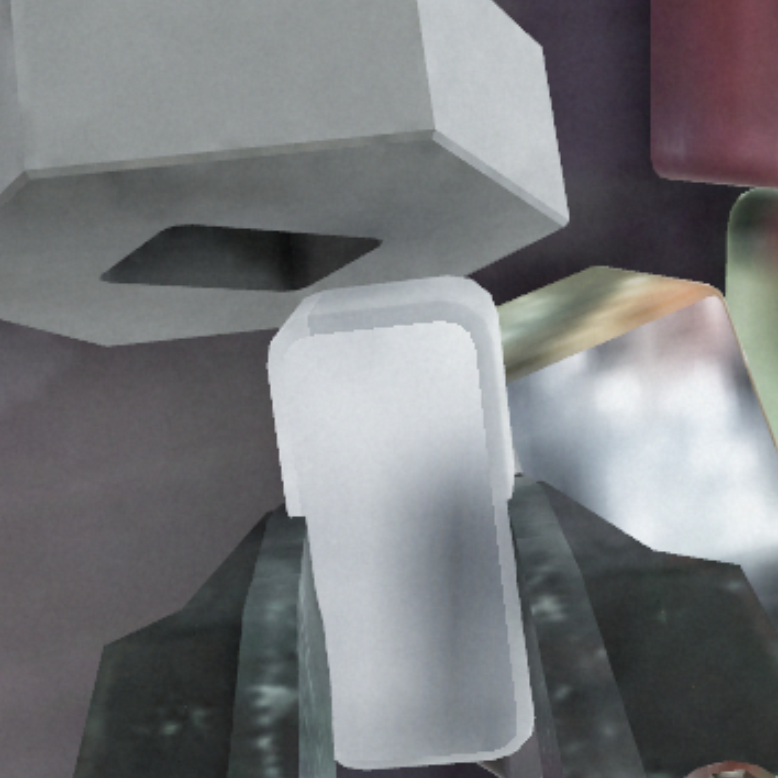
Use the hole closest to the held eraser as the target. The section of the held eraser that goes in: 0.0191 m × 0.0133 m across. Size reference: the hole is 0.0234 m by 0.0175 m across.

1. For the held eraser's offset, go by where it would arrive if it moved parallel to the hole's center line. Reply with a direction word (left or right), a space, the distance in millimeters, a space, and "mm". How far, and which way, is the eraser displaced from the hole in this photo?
right 12.2 mm

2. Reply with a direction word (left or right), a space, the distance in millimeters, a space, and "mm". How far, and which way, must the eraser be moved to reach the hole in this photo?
left 12.2 mm

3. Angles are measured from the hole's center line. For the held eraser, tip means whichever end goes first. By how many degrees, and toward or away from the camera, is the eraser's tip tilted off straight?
26 degrees, toward the camera.

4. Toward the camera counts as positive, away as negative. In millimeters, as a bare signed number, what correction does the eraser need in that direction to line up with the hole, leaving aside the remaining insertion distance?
-15.5

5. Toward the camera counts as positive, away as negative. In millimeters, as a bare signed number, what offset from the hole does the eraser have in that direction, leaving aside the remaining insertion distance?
15.5
